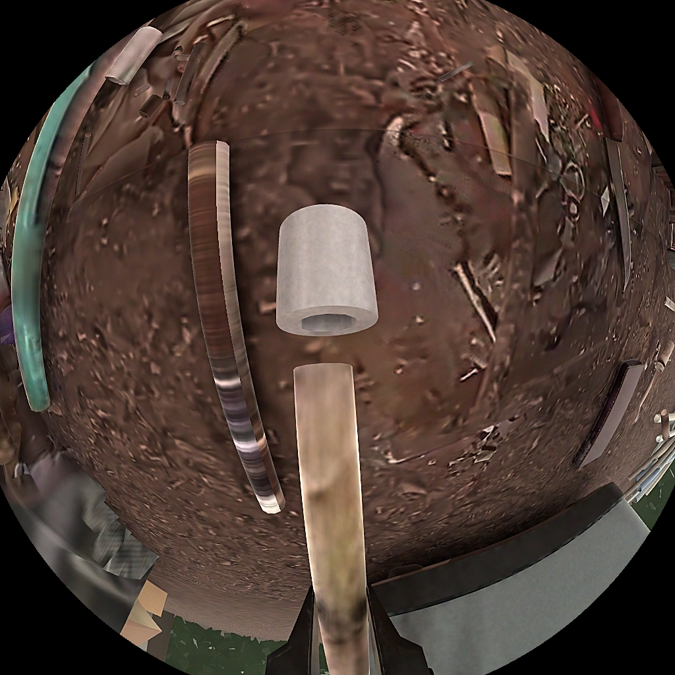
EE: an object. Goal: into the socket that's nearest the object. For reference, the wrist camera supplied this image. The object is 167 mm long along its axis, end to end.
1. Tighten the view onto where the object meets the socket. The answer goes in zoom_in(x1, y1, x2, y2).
zoom_in(120, 270, 490, 640)
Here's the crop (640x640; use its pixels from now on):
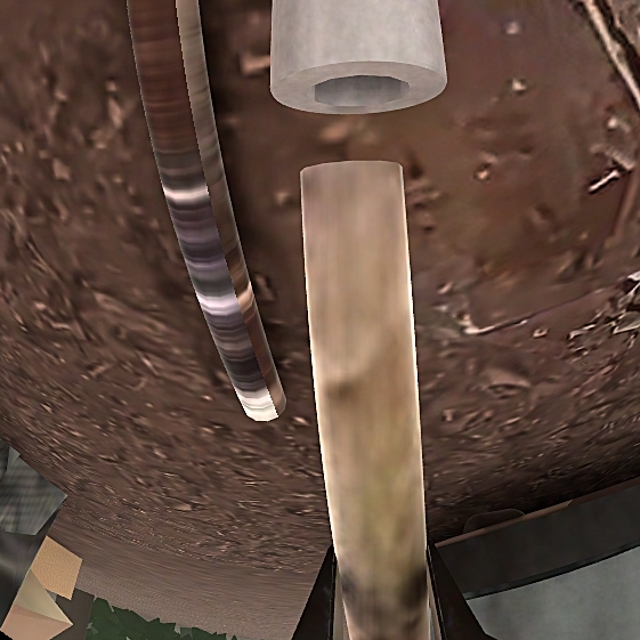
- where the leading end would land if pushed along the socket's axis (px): (347, 93)
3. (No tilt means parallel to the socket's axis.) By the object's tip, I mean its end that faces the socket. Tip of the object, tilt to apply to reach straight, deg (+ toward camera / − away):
2°
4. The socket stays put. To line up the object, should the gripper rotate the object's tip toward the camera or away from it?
Rotate the tip 2° toward the camera.
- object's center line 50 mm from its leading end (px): (370, 433)
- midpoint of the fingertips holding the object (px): (381, 543)
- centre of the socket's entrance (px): (359, 92)
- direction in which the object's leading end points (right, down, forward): [-0.07, -0.96, 0.27]
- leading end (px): (351, 169)
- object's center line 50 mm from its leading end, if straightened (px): (368, 430)
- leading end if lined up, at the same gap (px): (363, 168)
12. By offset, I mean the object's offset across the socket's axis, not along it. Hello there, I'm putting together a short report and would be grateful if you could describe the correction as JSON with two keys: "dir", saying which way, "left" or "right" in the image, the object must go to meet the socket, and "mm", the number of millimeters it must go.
{"dir": "right", "mm": 2.1}
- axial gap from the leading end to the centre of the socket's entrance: 14.3 mm
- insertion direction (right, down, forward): [-0.06, -0.97, 0.24]
